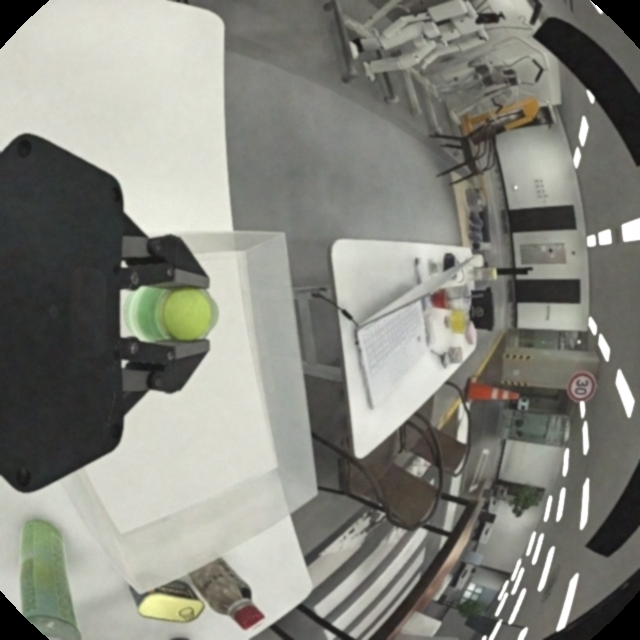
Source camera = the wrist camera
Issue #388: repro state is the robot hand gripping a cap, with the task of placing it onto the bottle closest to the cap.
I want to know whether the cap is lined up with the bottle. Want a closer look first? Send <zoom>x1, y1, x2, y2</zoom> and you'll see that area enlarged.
<zoom>100, 240, 250, 390</zoom>
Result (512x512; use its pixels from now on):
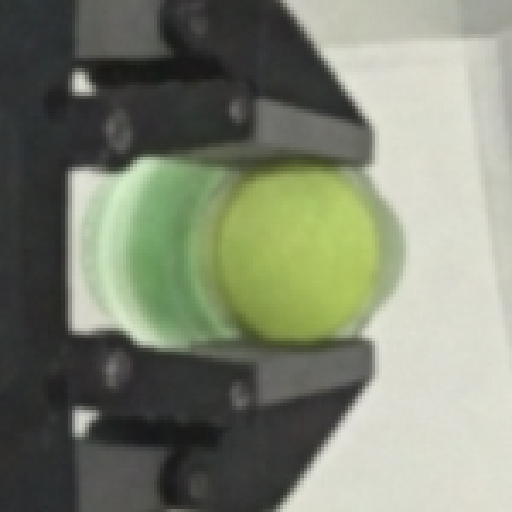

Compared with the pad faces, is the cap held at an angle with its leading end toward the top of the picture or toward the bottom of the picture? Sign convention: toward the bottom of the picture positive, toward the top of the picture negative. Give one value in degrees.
-0.2

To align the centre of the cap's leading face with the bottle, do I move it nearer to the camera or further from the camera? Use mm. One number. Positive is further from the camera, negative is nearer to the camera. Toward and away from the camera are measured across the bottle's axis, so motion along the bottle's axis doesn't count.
14

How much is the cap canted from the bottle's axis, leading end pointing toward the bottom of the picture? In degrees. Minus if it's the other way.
1.0

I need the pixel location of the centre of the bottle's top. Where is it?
(343, 252)

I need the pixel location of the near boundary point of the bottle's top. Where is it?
(277, 250)

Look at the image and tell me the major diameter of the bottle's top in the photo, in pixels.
141 px

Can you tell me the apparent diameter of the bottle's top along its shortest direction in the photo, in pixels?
128 px

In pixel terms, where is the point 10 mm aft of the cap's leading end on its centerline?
(296, 253)

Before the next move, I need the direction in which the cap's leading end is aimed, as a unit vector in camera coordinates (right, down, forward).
[-0.71, -0.01, 0.70]

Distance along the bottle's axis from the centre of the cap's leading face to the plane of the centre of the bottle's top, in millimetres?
5 mm

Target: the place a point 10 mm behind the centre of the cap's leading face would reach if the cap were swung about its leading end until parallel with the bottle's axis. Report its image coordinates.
(296, 254)

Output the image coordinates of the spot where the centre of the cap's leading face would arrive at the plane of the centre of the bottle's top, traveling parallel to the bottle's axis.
(269, 253)

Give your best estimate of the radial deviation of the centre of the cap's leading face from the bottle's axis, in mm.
14 mm
